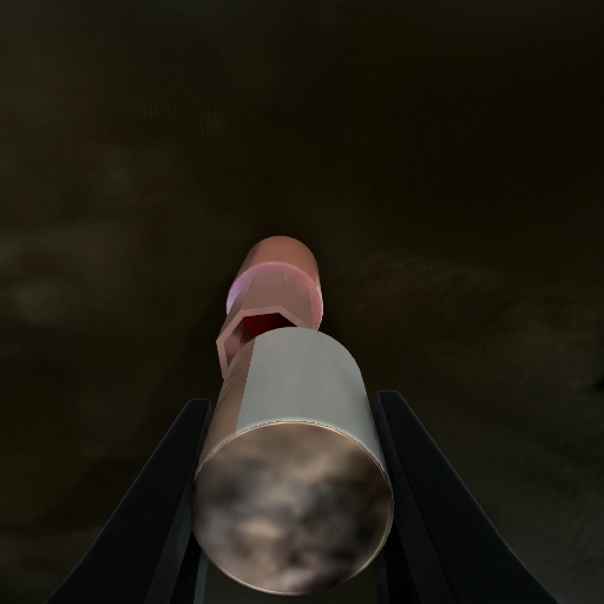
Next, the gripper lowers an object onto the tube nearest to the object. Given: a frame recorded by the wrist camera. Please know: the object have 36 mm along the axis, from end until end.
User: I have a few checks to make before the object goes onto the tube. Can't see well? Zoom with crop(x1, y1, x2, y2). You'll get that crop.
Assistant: crop(140, 230, 490, 580)
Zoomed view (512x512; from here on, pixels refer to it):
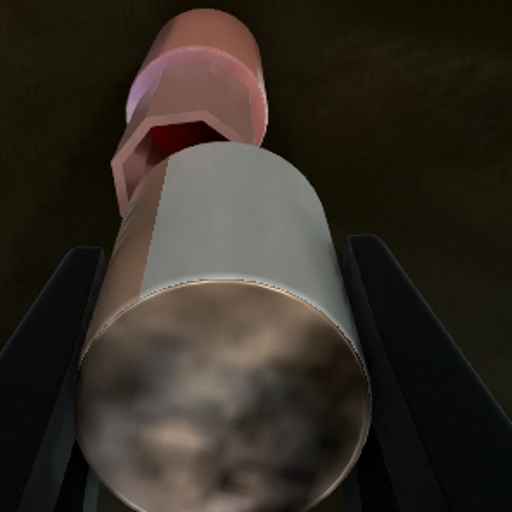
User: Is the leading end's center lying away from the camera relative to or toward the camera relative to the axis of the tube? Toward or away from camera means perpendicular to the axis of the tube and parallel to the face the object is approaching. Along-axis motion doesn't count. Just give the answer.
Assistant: Away
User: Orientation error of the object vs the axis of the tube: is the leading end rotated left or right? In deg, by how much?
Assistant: 0°
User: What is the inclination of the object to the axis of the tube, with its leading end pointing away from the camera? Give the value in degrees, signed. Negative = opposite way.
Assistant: -1
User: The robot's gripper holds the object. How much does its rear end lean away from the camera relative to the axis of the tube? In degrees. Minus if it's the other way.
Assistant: 1
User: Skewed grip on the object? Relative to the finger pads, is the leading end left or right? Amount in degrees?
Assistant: Right, 1°
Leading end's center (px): (224, 236)
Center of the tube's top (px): (186, 180)
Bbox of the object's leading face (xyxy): [122, 139, 326, 326]
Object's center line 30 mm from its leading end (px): (222, 375)
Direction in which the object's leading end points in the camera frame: [-0.01, -0.27, 0.96]
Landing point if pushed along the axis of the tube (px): (225, 208)
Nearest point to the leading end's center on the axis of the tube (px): (182, 206)
